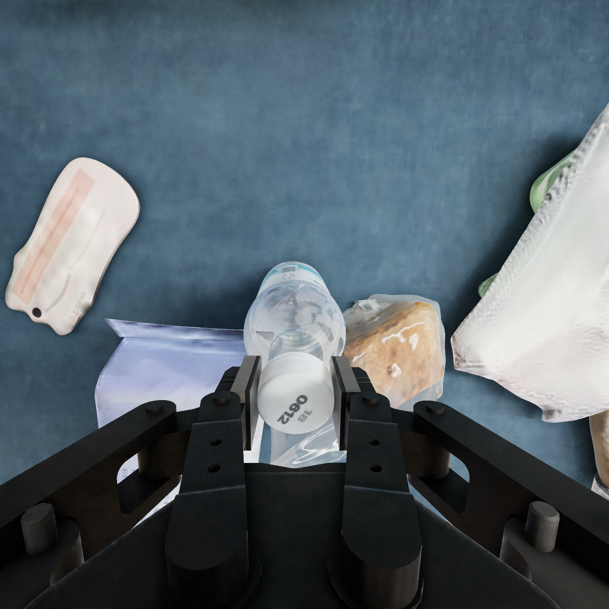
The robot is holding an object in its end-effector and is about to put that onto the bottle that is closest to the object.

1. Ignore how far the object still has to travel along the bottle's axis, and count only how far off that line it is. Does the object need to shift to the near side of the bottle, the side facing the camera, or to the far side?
near
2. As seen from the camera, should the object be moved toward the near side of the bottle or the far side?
near
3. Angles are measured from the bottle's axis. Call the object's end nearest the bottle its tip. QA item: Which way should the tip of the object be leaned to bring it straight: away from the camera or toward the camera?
The tip should be leaned 9.0° away from the camera.
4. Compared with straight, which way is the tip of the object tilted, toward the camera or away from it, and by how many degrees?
Toward the camera, 9.0°
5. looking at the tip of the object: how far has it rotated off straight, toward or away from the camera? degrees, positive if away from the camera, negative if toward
-9.0°
